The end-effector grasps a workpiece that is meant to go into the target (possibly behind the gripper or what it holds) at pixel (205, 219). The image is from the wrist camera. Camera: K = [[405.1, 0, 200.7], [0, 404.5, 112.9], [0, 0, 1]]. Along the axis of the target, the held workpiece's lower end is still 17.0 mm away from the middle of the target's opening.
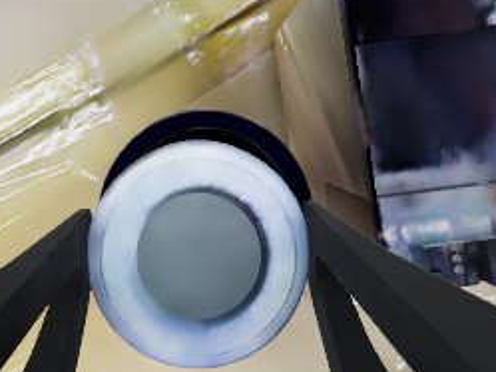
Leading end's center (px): (198, 240)
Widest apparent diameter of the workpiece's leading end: 203 px
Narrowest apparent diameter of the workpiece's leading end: 199 px
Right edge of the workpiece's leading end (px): (298, 240)
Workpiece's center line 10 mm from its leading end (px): (198, 250)
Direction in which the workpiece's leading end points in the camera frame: [-0.02, 0.04, 1.00]
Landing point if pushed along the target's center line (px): (198, 227)

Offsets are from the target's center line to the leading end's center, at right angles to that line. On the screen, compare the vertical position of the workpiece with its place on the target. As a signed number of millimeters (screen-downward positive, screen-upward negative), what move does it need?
-2.7 mm

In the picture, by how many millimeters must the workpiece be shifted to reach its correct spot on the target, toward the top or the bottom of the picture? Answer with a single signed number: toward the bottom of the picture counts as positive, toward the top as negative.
-2.7 mm
